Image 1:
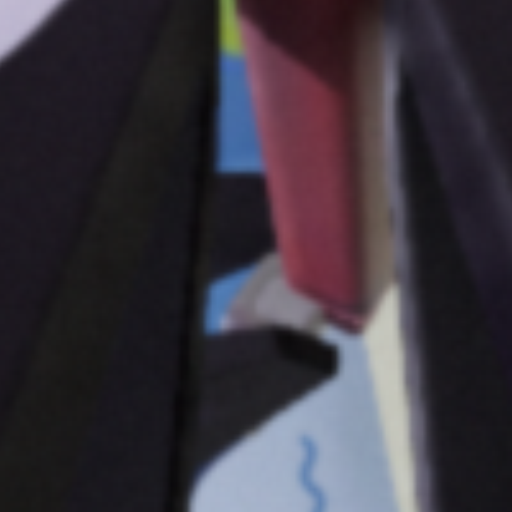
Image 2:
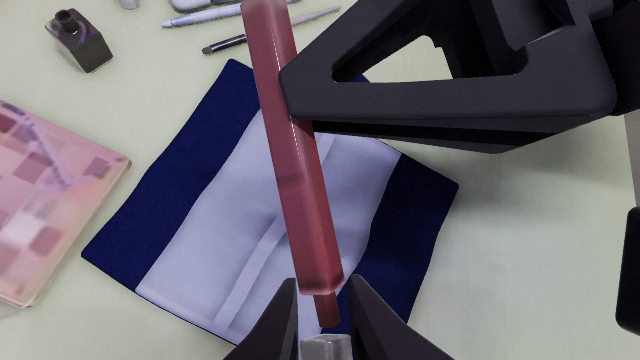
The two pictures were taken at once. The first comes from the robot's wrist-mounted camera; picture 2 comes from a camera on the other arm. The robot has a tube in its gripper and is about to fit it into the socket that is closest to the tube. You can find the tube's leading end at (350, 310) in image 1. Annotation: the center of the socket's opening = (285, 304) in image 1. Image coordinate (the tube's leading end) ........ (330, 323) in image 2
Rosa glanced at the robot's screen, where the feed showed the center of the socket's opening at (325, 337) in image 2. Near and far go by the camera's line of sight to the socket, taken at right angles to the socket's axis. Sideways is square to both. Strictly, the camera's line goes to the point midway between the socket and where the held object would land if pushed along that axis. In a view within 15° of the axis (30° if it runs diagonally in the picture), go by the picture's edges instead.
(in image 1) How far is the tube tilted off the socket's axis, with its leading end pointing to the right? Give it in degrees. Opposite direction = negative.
16

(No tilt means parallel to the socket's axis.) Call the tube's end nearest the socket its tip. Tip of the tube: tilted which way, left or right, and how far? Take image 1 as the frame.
16° to the right

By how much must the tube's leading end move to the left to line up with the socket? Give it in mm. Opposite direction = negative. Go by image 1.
7.7

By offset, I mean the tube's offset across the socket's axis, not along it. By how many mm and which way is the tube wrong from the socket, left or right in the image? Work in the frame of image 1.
7.7 mm right
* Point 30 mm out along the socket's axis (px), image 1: (329, 210)
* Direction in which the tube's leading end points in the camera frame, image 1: [0.10, 0.62, 0.78]
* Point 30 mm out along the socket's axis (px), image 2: (317, 234)
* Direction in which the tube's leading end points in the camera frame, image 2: [0.20, 0.98, -0.02]
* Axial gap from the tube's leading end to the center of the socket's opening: 2.8 mm
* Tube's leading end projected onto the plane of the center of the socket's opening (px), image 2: (331, 332)
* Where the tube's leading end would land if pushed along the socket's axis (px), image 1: (345, 317)

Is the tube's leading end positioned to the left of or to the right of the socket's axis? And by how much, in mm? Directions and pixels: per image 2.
1.8 mm right

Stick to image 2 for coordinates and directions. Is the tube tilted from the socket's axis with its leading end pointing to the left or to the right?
Right

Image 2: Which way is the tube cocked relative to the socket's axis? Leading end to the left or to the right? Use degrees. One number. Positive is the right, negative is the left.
7
